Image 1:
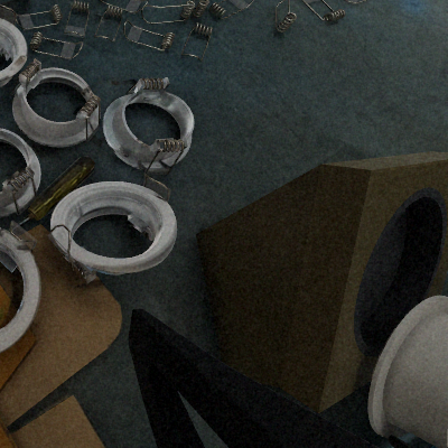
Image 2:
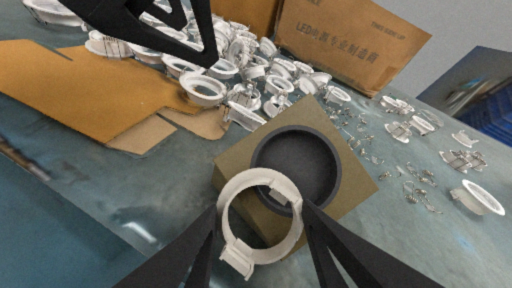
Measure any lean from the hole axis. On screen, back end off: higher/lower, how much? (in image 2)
Higher, 5°
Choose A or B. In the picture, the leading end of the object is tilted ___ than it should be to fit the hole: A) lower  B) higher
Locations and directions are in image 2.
A
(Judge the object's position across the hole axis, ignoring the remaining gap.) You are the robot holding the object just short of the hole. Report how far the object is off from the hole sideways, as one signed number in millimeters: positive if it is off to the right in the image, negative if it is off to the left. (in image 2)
-27.5 mm
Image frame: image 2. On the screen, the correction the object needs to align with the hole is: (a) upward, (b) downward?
(a) upward
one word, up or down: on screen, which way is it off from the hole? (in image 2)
down
